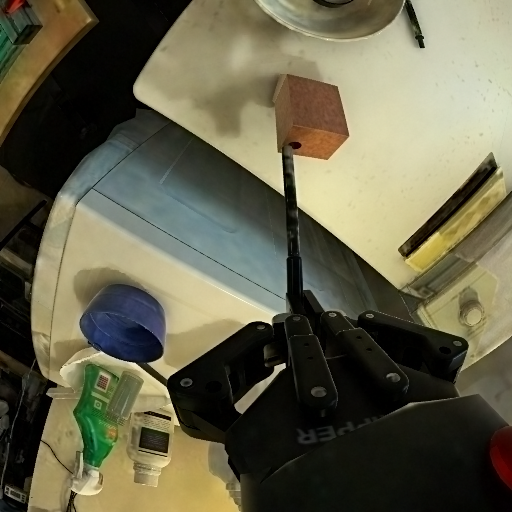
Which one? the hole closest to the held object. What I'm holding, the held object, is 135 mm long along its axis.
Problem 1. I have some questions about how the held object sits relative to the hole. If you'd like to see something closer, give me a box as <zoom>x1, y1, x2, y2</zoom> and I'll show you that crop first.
<zoom>240, 110, 340, 210</zoom>
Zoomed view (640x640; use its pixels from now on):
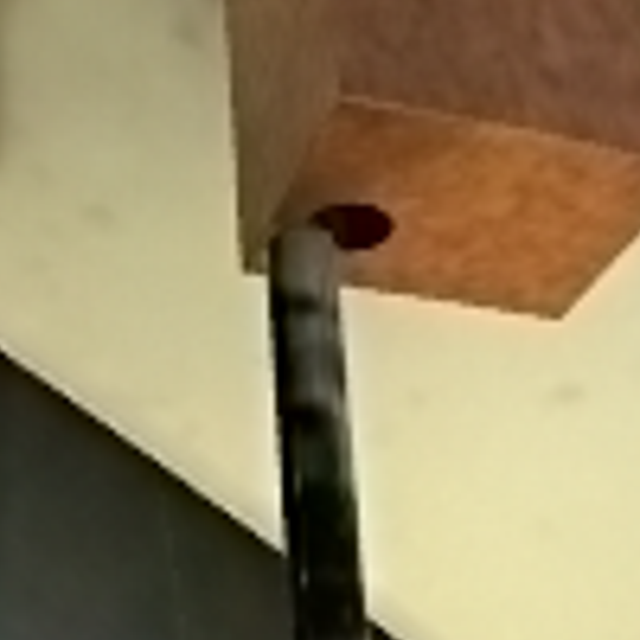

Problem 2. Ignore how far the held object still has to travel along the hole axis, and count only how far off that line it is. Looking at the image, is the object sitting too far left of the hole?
Yes

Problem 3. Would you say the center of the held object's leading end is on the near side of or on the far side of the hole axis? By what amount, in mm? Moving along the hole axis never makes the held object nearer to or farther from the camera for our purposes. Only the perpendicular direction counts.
4.2 mm to the near side

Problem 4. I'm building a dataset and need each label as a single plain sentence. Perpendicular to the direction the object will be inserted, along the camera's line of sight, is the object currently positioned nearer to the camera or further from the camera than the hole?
It is positioned nearer to the camera.
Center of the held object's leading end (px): (299, 238)
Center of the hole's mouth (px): (348, 228)
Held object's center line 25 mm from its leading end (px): (315, 422)
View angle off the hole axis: 56°
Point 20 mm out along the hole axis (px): (360, 369)
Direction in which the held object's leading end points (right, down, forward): [-0.02, -0.99, 0.16]
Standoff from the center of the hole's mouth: 3.9 mm
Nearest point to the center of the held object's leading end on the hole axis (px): (351, 254)
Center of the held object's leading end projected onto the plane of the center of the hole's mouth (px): (297, 212)
